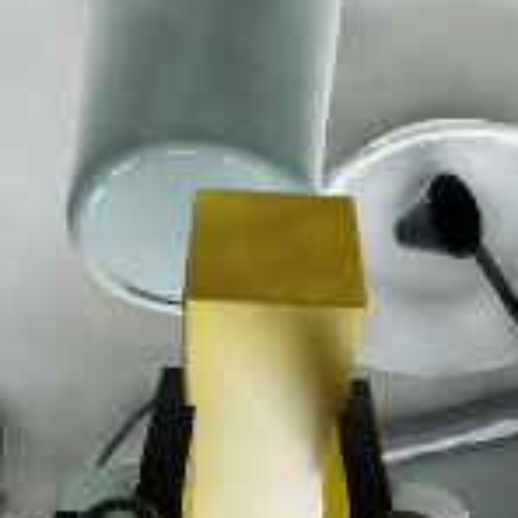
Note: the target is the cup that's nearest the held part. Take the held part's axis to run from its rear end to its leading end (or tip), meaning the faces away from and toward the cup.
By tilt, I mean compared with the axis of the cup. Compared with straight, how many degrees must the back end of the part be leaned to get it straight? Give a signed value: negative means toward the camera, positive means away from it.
+3°
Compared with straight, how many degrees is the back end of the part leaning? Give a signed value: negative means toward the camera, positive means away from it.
-3°
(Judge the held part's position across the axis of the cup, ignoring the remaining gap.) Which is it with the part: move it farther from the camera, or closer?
Move it closer to the camera, 2.9 mm.
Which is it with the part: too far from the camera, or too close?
Too far from the camera, 2.9 mm.
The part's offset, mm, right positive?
16.3 mm
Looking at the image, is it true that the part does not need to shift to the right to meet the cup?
Yes
